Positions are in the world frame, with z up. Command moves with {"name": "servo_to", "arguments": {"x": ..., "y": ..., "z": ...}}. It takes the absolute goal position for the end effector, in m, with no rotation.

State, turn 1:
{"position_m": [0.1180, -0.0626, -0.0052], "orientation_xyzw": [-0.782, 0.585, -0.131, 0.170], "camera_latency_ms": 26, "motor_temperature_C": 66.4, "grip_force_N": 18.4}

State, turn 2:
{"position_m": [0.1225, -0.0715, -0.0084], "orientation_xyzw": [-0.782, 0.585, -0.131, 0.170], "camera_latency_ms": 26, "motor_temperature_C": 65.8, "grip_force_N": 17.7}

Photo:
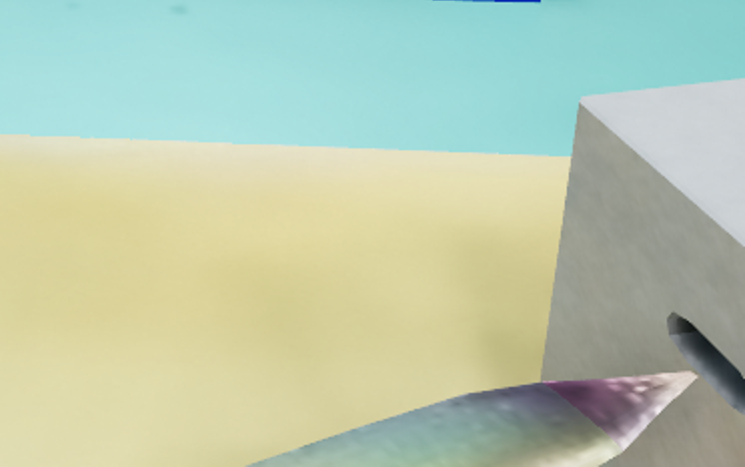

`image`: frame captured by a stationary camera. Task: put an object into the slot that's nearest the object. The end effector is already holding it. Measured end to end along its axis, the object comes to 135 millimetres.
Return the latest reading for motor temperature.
65.8 C
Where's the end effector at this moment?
[0.1225, -0.0715, -0.0084]
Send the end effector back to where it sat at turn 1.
{"name": "servo_to", "arguments": {"x": 0.1180, "y": -0.0626, "z": -0.0052}}
